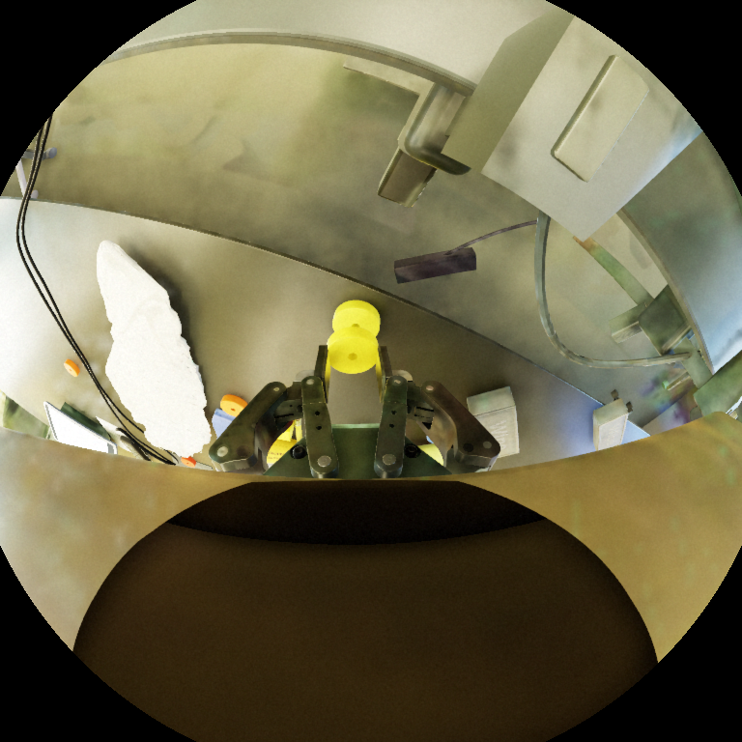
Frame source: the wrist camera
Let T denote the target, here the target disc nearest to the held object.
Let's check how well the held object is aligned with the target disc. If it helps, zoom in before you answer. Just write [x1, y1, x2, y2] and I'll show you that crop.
[300, 280, 410, 390]
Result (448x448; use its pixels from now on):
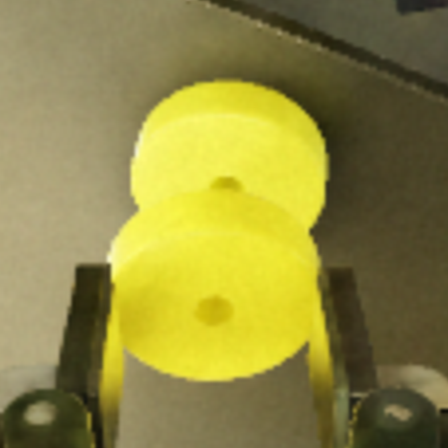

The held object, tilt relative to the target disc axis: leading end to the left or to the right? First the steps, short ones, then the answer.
Leading end at [213, 267]
10 mm back along its center line: [214, 307]
If it were straight, that would be at [207, 308]
The difference has a component of 7.0 px to the right
At about 6.02 px/mm, that's 7.0 / 6.02 = 1.2 mm
Its tail end leans asin(1.2 / 10) = 7° that way, so its leading end points to the left
=> Left

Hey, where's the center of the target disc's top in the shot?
[226, 190]

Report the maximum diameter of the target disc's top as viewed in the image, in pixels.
194

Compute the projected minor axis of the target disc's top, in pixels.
147

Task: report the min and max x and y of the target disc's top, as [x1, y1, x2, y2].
[130, 113, 323, 260]

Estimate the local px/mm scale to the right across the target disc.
5.4

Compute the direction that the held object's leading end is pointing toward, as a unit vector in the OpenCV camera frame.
[-0.07, -0.74, 0.67]

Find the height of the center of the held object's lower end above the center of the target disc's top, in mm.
20.8

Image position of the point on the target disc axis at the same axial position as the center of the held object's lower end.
[215, 267]

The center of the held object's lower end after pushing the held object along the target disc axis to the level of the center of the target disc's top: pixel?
[224, 190]
